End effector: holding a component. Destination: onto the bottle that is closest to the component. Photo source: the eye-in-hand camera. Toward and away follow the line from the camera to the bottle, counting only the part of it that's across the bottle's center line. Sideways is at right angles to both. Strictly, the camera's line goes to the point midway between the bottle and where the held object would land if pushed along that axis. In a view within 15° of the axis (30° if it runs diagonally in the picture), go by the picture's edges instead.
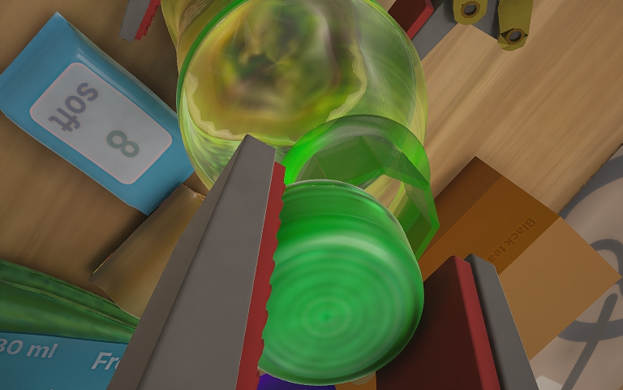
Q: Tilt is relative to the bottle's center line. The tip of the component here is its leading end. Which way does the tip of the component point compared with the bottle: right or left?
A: Right
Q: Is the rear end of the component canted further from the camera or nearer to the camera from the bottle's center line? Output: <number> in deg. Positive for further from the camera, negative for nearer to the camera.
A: -6
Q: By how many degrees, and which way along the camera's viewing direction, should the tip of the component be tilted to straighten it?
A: 6° toward the camera
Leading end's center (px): (317, 253)
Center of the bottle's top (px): (375, 229)
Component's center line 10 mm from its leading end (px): (322, 288)
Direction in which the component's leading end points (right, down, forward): [-0.07, -0.44, 0.89]
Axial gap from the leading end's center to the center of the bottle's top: 3 mm
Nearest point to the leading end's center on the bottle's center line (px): (380, 238)
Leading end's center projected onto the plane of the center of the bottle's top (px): (313, 244)
